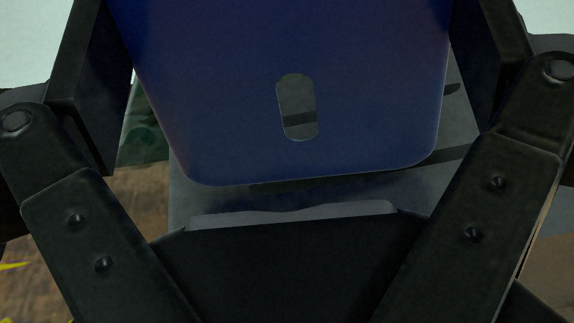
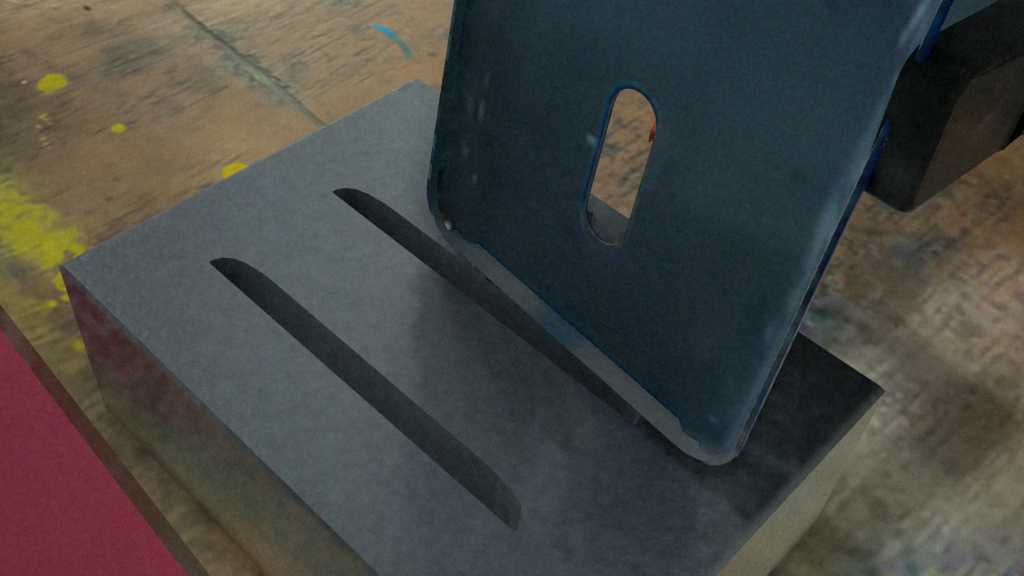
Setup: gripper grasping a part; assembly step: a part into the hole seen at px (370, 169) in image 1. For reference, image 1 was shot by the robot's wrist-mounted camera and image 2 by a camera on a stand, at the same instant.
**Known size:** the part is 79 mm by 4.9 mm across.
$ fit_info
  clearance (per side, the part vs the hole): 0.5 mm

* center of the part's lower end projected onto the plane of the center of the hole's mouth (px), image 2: (562, 348)

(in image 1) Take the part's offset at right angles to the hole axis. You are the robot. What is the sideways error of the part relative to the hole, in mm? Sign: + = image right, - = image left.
-19.8 mm

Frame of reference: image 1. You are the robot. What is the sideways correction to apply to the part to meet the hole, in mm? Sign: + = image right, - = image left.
+19.8 mm
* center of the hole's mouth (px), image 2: (480, 290)
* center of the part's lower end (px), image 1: (309, 175)

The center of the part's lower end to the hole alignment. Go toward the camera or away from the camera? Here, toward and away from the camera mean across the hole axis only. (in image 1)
away

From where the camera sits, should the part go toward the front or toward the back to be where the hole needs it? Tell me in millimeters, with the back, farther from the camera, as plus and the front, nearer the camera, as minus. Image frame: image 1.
+2.9 mm

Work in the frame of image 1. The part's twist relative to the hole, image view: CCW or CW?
CW

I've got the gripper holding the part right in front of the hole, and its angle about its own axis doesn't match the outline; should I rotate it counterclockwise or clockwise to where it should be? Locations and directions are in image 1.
Rotate it 6° counterclockwise.
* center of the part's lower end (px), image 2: (564, 335)
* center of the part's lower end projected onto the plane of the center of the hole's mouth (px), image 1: (310, 182)

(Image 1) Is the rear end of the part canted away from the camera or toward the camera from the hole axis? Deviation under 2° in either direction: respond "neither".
toward

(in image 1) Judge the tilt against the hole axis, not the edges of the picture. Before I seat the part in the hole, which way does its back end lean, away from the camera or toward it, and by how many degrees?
Toward the camera, by 8 degrees.
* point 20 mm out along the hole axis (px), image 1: (368, 124)
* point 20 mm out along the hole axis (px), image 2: (487, 213)
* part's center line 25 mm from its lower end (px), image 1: (301, 126)

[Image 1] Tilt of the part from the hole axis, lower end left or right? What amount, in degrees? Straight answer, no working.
1° left

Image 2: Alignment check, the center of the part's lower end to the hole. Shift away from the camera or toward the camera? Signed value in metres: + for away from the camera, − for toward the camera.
0.0117

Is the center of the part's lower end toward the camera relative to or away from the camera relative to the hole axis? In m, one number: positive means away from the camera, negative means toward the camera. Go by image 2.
-0.0117
